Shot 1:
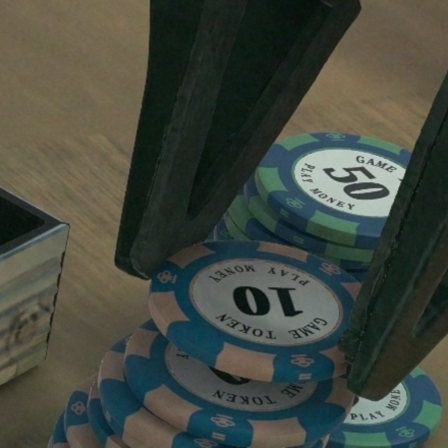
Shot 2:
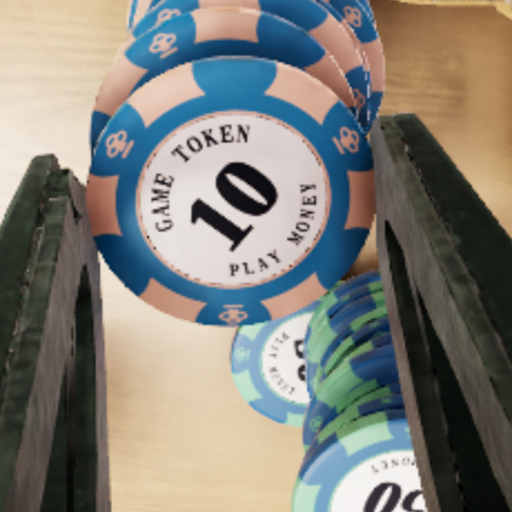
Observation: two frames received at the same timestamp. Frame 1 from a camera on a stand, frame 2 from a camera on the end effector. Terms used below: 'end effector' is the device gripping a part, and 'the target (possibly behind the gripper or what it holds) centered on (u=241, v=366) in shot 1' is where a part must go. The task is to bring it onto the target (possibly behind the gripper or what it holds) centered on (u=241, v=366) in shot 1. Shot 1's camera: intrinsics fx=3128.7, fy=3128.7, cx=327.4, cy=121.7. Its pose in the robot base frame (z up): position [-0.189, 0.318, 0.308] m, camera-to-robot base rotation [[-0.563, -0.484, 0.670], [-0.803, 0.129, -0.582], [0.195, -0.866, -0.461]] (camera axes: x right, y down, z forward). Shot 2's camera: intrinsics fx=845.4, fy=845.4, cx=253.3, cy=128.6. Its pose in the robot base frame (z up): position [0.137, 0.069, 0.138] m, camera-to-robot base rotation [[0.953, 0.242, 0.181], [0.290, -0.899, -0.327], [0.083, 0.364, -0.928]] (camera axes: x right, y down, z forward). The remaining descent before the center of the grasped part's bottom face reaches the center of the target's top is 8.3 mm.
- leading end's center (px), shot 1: (262, 317)
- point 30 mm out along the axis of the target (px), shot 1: (274, 216)
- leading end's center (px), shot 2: (232, 192)
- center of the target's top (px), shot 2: (226, 144)
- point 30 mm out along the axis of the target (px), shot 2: (240, 245)
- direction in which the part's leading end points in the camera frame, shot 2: [-0.08, -0.34, 0.94]
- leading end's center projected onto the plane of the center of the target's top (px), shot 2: (229, 168)
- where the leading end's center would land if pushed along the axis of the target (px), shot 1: (254, 357)
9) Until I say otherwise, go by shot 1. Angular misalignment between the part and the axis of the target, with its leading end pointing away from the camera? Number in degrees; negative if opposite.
+1.3
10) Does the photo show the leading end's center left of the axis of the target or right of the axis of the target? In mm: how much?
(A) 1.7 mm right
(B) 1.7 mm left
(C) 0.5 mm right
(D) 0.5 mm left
A
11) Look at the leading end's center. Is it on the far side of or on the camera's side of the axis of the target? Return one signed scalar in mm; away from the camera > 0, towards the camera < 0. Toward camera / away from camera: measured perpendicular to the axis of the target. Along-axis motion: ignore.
+3.5
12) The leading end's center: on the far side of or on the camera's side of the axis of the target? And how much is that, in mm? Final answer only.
3.5 mm to the far side
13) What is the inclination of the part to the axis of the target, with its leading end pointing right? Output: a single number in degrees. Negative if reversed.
+0.7
